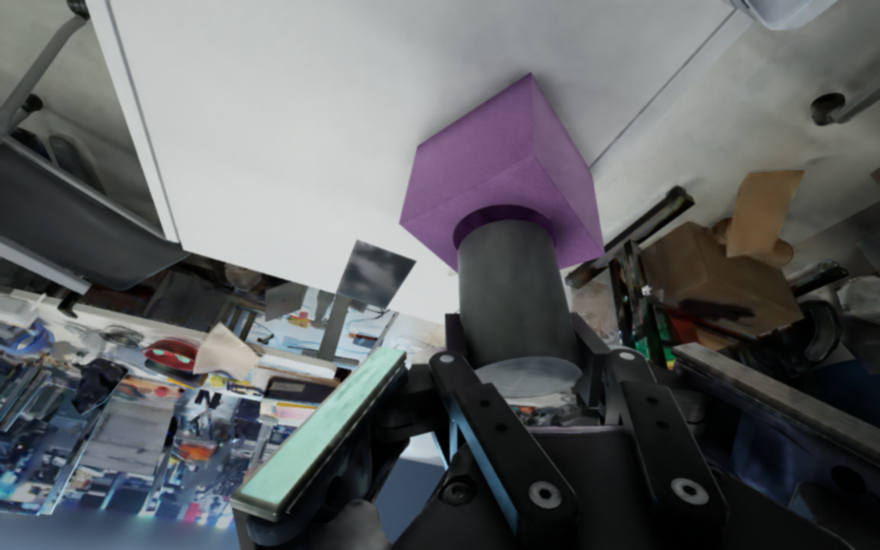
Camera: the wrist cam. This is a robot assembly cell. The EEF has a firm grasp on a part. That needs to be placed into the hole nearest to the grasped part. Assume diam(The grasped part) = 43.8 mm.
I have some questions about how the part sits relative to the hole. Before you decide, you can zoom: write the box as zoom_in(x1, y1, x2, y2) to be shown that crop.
zoom_in(350, 120, 680, 450)
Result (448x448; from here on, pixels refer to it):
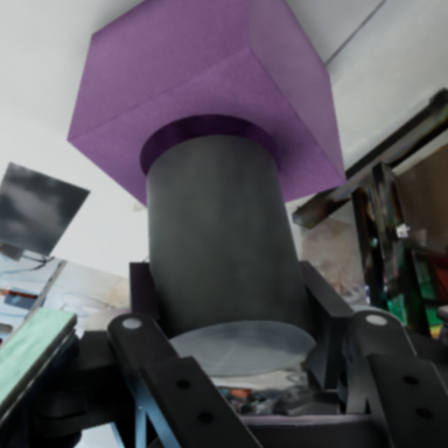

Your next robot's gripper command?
Swing the part's back end 7° left, pivoting on its leading end. Move the part 2.8 mm to the near side. Then slide it straight in.
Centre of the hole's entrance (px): (209, 164)
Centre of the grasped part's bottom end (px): (210, 177)
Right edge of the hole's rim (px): (281, 165)
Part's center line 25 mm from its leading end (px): (218, 238)
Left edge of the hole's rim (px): (139, 163)
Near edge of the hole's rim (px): (210, 113)
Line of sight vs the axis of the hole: 50°
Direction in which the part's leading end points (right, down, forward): [-0.01, -0.81, 0.58]
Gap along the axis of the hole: 3.4 mm
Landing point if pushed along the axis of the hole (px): (210, 169)
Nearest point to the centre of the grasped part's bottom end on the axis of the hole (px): (209, 172)
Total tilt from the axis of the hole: 7°
